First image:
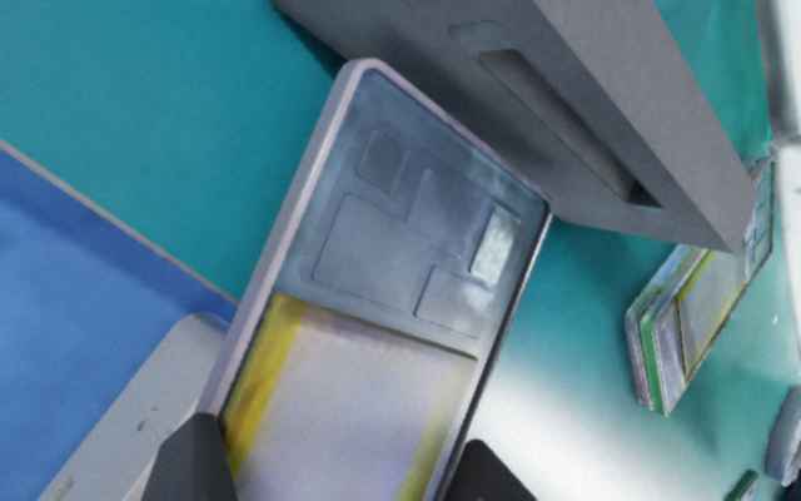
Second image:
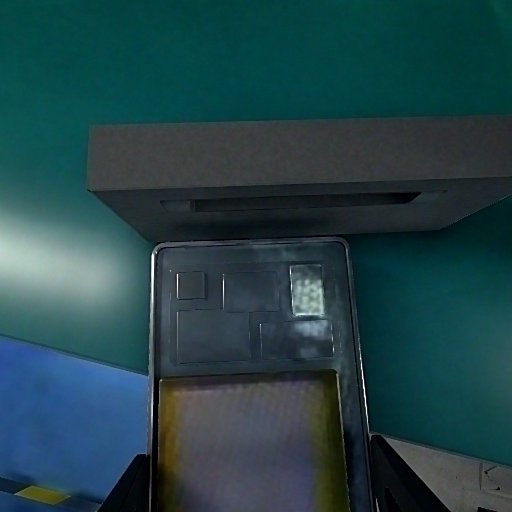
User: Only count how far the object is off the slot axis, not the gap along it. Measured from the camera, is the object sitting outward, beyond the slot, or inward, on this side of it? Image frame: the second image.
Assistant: Outward
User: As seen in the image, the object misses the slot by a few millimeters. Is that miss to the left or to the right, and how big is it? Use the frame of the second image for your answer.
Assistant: To the left, 21.2 mm
